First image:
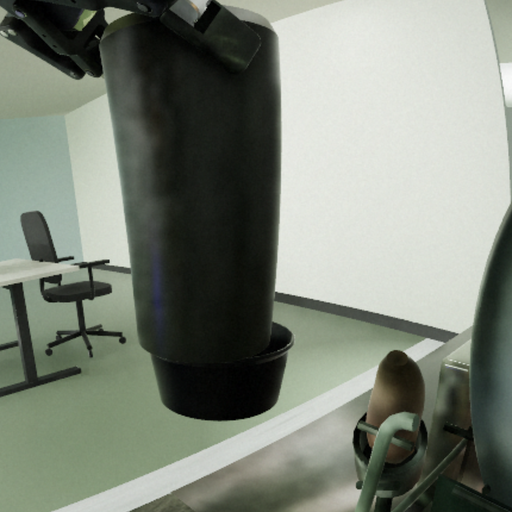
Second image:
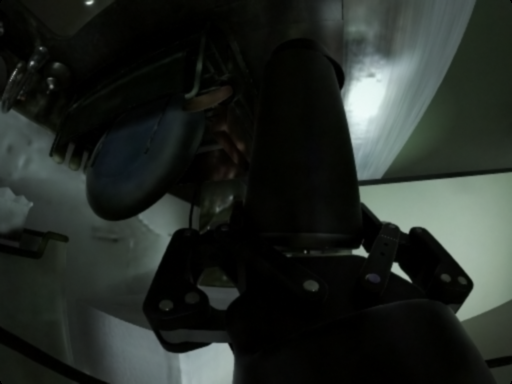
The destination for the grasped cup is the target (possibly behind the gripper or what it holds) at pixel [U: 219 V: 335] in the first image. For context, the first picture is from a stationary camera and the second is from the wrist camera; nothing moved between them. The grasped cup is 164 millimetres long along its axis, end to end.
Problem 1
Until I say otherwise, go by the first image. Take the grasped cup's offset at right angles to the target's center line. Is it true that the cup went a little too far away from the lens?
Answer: No
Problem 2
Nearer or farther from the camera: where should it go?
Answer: farther
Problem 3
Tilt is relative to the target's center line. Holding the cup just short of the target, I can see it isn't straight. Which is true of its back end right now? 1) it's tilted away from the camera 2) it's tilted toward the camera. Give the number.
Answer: 2
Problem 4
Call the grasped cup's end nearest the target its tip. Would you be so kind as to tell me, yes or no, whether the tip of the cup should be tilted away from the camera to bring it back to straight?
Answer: No
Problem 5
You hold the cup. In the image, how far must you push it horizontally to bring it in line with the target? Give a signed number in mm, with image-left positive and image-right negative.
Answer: -8 mm
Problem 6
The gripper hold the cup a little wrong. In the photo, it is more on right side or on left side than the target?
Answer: Left side
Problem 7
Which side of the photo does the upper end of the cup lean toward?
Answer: The right.
